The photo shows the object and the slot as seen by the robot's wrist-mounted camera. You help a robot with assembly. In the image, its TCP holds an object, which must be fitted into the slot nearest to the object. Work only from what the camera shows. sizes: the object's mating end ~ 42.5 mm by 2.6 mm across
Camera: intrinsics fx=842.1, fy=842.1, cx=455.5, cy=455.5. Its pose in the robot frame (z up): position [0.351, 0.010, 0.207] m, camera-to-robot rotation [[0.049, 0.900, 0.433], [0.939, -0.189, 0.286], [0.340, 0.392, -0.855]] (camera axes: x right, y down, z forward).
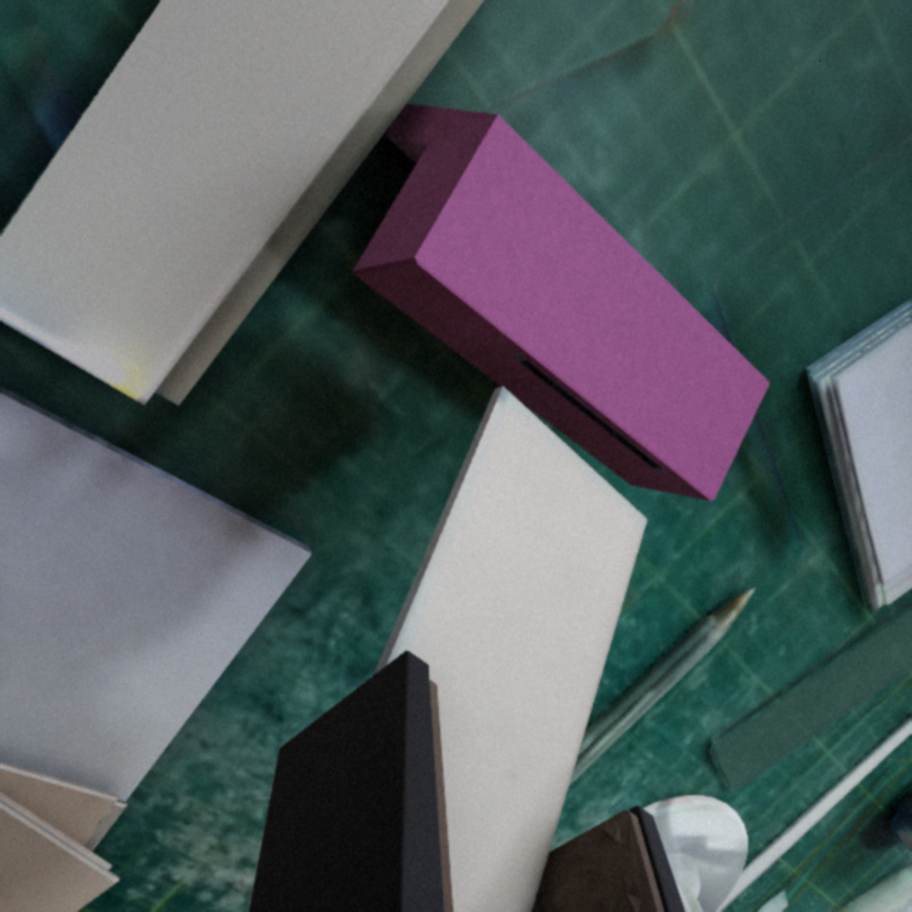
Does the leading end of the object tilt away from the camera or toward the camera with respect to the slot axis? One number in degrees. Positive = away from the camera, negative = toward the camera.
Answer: 20

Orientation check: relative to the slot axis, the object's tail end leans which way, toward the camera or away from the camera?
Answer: toward

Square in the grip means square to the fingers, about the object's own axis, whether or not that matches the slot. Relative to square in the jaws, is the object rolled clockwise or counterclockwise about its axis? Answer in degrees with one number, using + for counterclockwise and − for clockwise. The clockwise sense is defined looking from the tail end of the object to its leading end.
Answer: 1

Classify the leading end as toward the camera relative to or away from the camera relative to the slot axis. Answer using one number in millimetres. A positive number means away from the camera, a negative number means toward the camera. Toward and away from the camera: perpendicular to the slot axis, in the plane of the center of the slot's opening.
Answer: -11.3

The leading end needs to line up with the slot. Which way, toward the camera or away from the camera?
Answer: away

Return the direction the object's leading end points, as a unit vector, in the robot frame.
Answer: [-0.48, 0.62, -0.62]

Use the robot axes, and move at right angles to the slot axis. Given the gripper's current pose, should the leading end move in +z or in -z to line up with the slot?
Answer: -z

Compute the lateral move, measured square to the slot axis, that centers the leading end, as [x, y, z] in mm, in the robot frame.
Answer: [6.9, 2.9, -8.5]

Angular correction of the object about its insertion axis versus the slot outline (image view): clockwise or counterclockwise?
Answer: clockwise

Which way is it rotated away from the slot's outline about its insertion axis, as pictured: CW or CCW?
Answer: CCW

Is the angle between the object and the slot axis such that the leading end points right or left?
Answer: left

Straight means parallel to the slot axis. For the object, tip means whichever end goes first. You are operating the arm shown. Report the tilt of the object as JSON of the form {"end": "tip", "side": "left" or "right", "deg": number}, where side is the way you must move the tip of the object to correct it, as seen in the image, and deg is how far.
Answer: {"end": "tip", "side": "right", "deg": 7}
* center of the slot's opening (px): (593, 417)
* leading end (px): (575, 454)
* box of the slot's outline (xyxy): [517, 360, 662, 468]
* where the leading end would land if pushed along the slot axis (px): (602, 402)
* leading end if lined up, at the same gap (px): (568, 466)
